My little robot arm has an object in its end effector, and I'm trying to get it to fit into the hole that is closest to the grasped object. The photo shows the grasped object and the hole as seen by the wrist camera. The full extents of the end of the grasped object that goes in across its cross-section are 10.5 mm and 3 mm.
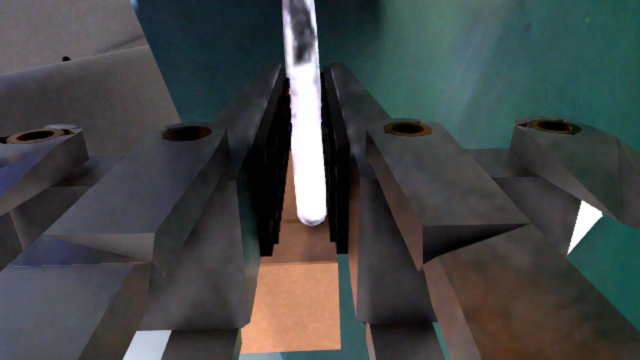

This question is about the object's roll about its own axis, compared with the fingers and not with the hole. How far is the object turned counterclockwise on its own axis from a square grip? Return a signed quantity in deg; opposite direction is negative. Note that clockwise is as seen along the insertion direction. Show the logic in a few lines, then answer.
Across its leading end, its midline runs from [302, 224] to [322, 222]
Square in the fingers, that would run from [302, 223] to [322, 222]
So it's rolled about 2° counterclockwise
Answer: 2
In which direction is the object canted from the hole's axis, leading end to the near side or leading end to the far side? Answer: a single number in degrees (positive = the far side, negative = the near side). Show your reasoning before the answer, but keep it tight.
If it were straight, the object would be seen about 63° from end-on
It's seen about 51° from end-on
Its rear end leans 63 - 51 = 12° to the near side, so its leading end points to the far side
Answer: 12
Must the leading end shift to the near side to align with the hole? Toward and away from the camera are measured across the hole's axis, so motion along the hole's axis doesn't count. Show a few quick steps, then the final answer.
Leading end at [312, 223], hole at [298, 221]
Gap along the axis ≈ 1.6 mm
Pushed straight in, it lands at [312, 227]
Its miss has a component of 7.3 px to the near side
Scale that way ≈ 1.24 px/mm
Offset = 7.3 / 1.24 = 5.9 mm
Answer: no
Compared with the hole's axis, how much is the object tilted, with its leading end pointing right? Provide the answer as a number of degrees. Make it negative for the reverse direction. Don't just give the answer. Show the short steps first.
Leading end at [312, 223]
50 mm back along its center line: [304, 94]
If it were straight, that would be at [304, 85]
The difference has a component of 1.6 px left
At about 3.19 px/mm, that's 1.6 / 3.19 = 0.5 mm
Its rear end leans asin(0.5 / 50) = 1° that way, so its leading end points right
Answer: 1
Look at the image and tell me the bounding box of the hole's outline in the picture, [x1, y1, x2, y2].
[283, 218, 313, 223]
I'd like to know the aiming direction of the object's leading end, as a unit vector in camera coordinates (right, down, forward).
[0.04, 0.84, 0.54]
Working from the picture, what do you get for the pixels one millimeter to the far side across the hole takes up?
1.2
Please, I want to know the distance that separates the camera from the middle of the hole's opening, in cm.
16.3 cm
